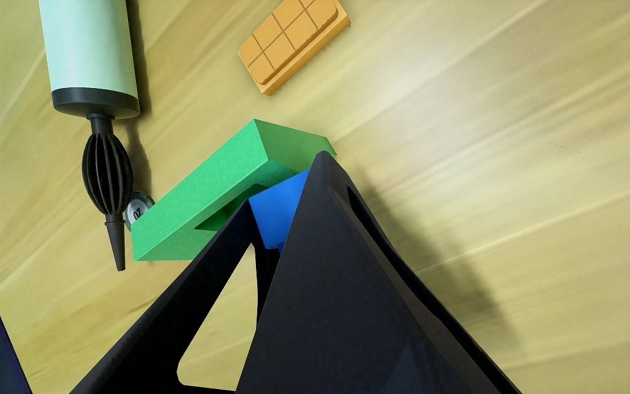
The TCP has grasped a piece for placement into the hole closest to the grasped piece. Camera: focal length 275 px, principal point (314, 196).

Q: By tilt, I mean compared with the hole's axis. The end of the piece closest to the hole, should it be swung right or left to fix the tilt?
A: It should be swung right.
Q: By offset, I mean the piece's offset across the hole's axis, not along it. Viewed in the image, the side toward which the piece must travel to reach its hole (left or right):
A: Left
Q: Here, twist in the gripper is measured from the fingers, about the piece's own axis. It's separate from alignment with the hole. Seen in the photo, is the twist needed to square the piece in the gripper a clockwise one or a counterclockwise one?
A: It's a counterclockwise twist.
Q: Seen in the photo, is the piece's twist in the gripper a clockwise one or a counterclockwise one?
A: It's a clockwise twist.
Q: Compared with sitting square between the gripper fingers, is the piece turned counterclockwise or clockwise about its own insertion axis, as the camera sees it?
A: Clockwise
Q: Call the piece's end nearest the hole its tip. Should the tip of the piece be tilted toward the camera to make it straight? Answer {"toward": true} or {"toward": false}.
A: {"toward": false}
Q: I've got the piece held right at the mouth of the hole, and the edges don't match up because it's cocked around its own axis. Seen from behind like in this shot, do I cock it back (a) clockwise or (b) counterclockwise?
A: b
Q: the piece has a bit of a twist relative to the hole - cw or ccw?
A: cw
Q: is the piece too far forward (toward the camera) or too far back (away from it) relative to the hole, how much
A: too far forward, 14.5 mm
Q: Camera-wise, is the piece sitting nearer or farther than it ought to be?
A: nearer
